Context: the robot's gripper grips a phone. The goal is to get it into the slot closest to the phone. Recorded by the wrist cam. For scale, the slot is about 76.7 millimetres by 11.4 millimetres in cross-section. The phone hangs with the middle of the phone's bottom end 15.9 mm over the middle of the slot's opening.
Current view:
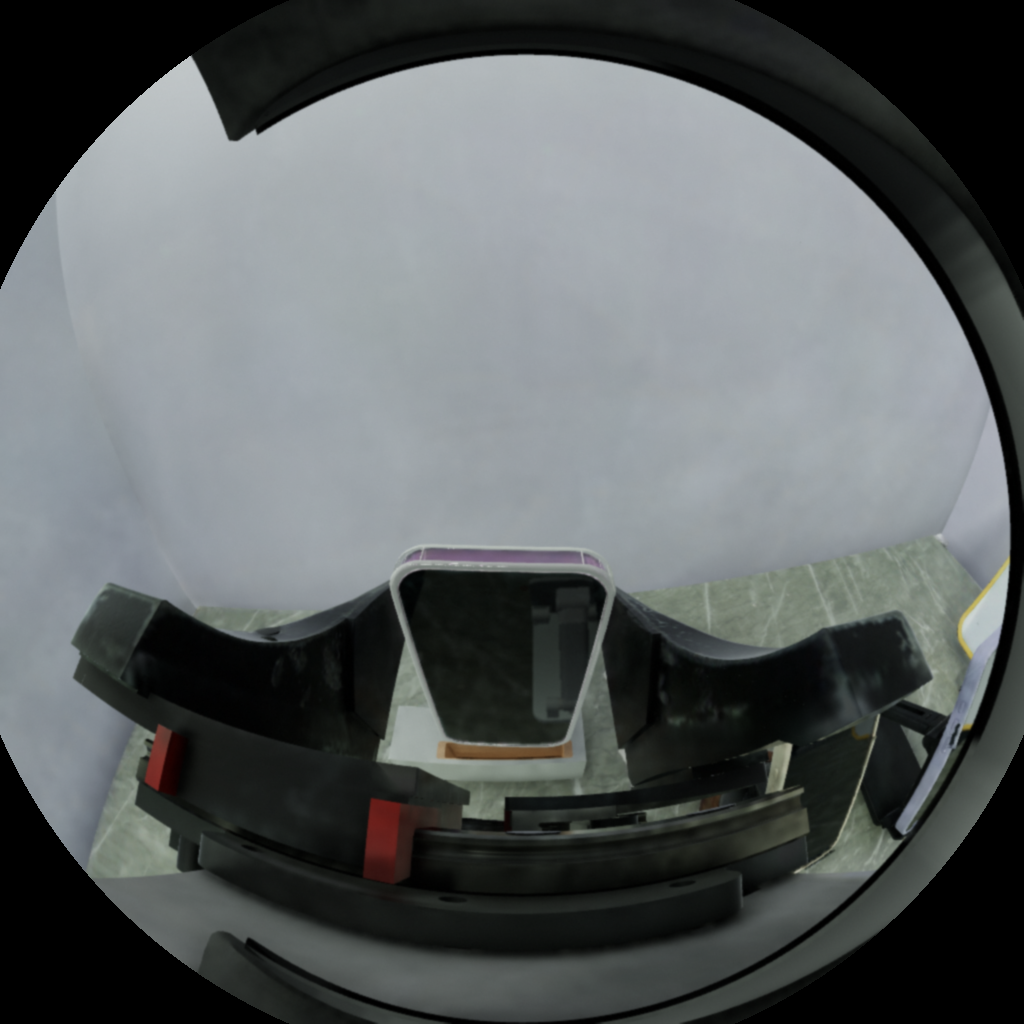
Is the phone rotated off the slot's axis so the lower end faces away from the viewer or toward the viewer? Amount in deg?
Away, 1°
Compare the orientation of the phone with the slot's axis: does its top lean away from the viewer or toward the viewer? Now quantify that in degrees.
Toward, 1°
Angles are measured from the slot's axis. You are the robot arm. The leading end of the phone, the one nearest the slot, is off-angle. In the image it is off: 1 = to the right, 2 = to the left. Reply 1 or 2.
2
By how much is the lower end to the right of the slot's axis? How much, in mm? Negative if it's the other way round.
3.3
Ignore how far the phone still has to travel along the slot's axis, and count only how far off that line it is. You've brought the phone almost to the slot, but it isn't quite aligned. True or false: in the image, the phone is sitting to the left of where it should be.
False
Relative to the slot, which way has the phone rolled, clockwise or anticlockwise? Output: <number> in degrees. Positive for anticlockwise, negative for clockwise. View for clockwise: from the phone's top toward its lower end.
-1
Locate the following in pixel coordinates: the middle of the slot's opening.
(503, 751)
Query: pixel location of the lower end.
(505, 739)
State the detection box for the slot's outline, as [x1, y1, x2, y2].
[444, 741, 564, 757]
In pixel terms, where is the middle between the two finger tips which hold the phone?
(503, 578)
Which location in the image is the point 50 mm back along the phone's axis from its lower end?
(504, 705)
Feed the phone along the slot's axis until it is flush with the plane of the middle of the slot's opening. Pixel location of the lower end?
(508, 748)
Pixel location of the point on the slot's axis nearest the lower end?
(500, 742)
